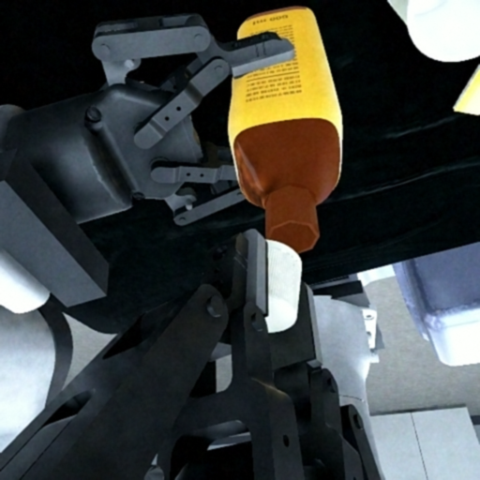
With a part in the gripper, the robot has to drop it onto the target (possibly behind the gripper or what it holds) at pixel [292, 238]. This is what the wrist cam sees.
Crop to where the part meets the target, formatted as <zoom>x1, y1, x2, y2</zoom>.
<zoom>160, 120, 360, 320</zoom>
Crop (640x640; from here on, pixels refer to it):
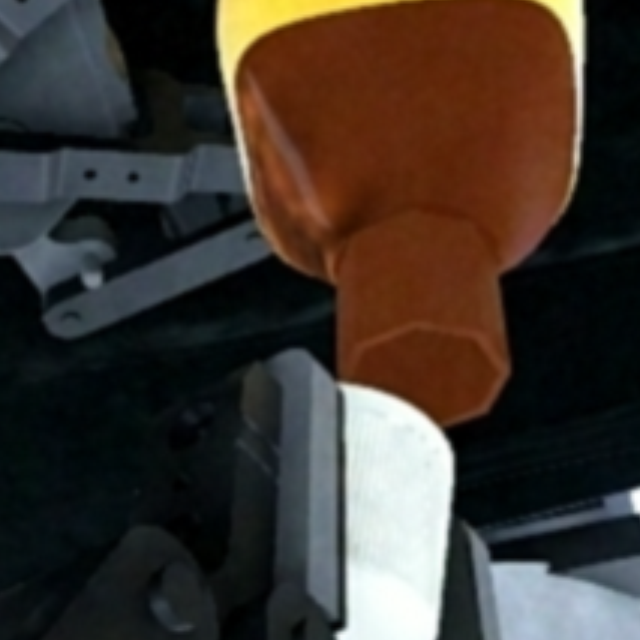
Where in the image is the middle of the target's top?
(422, 379)
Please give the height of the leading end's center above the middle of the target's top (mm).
11.9
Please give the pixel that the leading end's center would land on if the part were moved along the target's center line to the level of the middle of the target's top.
(341, 387)
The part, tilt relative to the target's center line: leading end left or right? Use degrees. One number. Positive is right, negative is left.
+8
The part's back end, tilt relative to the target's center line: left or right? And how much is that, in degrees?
8 degrees left
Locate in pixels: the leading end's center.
(341, 455)
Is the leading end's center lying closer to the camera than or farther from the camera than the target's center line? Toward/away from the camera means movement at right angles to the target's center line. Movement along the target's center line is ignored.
farther
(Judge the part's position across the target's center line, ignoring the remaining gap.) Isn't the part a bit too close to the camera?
No
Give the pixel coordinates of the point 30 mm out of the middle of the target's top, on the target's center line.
(435, 569)
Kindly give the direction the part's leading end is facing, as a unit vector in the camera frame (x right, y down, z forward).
[0.19, -0.74, 0.64]
